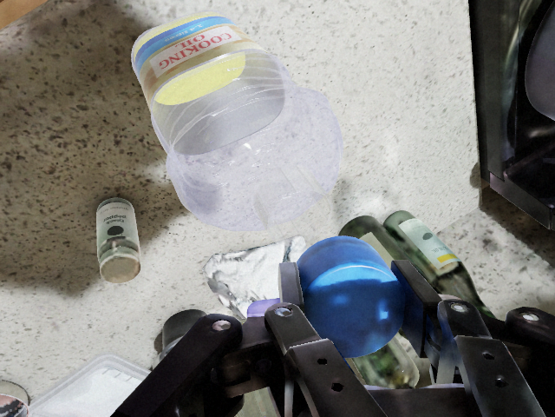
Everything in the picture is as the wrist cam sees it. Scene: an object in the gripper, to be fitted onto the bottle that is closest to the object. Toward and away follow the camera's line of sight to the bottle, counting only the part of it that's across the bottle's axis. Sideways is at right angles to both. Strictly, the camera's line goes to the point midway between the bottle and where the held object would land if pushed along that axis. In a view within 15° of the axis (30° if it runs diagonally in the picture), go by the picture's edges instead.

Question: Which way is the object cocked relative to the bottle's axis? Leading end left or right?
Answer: Right
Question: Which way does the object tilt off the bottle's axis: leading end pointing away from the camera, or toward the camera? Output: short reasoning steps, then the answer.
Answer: If it were straight, the object would be seen about 56° from end-on
It's seen about 32° from end-on
Its tail end leans 56 - 32 = 24° toward the camera, so its leading end points away from the camera
=> Away
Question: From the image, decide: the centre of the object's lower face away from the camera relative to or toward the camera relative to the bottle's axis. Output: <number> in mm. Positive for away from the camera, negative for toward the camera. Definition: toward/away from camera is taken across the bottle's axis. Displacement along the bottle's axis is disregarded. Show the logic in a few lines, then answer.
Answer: Leading end at [337, 278], bottle at [300, 218]
Gap along the axis ≈ 37.6 mm
Pushed straight on, it lands at [303, 225]
Its miss has a component of 7.2 px away from the camera
Scale that way ≈ 1.36 px/mm
Offset = 7.2 / 1.36 = 5.3 mm
=> 5.3
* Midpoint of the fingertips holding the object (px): [341, 280]
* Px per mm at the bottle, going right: 2.0
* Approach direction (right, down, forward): [-0.35, -0.59, 0.73]
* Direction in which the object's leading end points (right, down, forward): [-0.07, -0.33, 0.94]
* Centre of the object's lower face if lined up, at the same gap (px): [335, 271]
